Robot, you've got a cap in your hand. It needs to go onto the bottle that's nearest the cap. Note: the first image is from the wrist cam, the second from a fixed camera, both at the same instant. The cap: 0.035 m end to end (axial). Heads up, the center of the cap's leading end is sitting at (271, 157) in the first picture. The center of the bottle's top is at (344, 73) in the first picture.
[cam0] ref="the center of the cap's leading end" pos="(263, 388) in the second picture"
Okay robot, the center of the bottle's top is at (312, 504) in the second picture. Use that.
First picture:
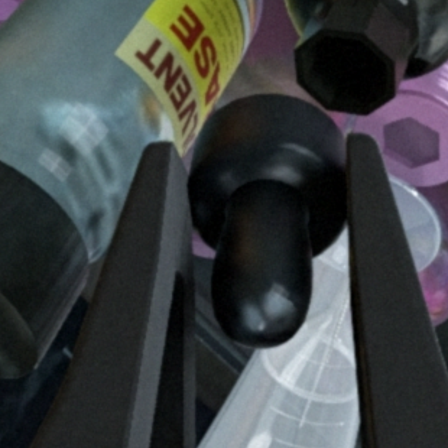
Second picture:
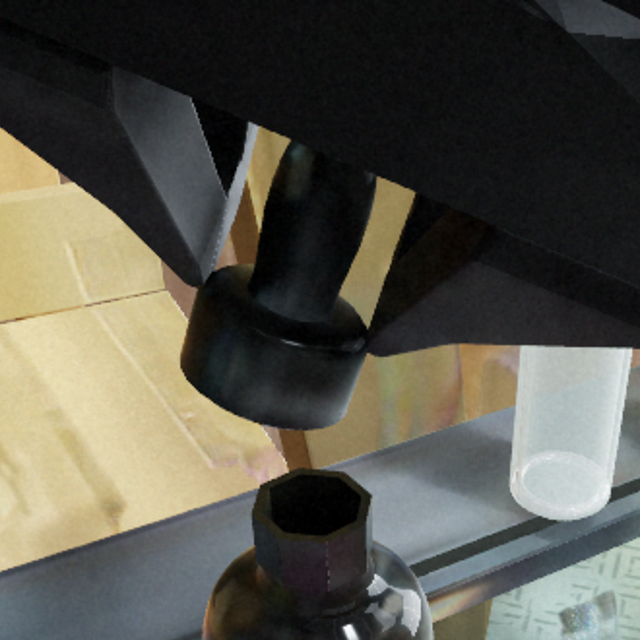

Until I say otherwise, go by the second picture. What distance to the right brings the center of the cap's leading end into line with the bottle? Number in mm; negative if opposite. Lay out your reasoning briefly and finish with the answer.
Leading end at (263, 388), bottle at (312, 504)
Gap along the axis ≈ 19.9 mm
Pushed straight on, it lands at (273, 505)
Its miss has a component of 38.5 px to the left
Scale that way ≈ 7.2 px/mm
Offset = 38.5 / 7.2 = 5.3 mm
Answer: +5.3
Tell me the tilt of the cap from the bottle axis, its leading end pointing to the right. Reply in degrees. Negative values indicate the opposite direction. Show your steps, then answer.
Leading end at (263, 388)
30 mm back along its center line: (329, 174)
If it were straight, that would be at (244, 170)
The difference has a component of 84.4 px to the right
At about 8.81 px/mm, that's 84.4 / 8.81 = 9.6 mm
Its rear end leans asin(9.6 / 30) = 19° that way, so its leading end points to the left
Answer: -19
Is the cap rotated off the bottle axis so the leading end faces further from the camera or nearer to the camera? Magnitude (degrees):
nearer, 5 degrees
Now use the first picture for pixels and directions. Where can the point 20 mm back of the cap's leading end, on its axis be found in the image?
(264, 246)
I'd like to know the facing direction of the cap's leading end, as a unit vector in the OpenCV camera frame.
[0.04, -0.58, 0.82]
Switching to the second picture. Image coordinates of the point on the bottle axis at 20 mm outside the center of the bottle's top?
(305, 387)
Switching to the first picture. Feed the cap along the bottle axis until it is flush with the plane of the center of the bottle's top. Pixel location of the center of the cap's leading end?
(312, 73)
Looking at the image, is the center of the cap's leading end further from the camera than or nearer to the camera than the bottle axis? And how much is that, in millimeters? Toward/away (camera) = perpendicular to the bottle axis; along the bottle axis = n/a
further, 2.9 mm
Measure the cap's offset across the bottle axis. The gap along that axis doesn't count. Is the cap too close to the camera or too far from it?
Too far
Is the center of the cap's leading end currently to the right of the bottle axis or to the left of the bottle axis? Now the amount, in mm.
left, 4.5 mm
